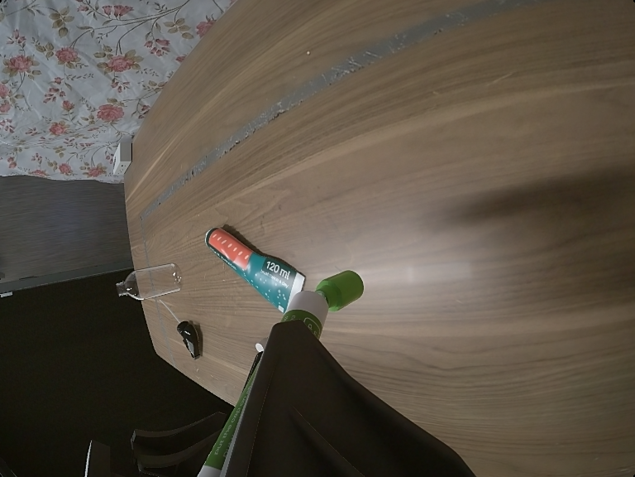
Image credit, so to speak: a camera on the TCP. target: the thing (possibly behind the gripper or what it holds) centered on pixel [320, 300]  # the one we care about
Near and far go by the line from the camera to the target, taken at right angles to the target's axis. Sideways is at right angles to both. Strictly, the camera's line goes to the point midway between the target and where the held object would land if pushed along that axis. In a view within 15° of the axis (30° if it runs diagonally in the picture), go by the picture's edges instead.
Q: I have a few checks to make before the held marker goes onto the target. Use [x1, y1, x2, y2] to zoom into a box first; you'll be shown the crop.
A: [270, 260, 370, 360]
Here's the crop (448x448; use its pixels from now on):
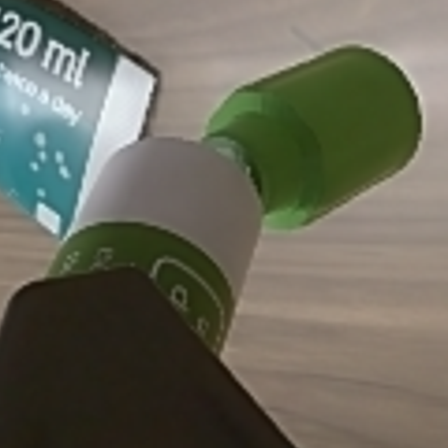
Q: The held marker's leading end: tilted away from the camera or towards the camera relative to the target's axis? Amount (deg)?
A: 11.9° away
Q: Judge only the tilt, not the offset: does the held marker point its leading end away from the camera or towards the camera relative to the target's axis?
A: away
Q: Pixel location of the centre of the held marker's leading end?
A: (180, 202)
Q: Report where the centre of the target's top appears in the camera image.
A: (226, 179)
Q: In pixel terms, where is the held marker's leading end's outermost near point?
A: (242, 165)
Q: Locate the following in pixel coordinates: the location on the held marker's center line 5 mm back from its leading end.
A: (167, 233)
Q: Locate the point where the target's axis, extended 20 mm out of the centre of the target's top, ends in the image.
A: (95, 240)
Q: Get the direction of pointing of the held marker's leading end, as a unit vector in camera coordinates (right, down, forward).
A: [0.23, -0.41, 0.88]
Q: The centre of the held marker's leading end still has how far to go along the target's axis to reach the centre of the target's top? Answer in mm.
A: 7.7 mm
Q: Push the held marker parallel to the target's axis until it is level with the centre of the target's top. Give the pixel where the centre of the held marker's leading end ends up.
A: (227, 180)
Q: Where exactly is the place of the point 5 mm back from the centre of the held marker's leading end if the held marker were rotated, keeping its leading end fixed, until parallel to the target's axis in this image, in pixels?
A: (147, 218)
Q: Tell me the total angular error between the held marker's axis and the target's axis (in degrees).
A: 28.4
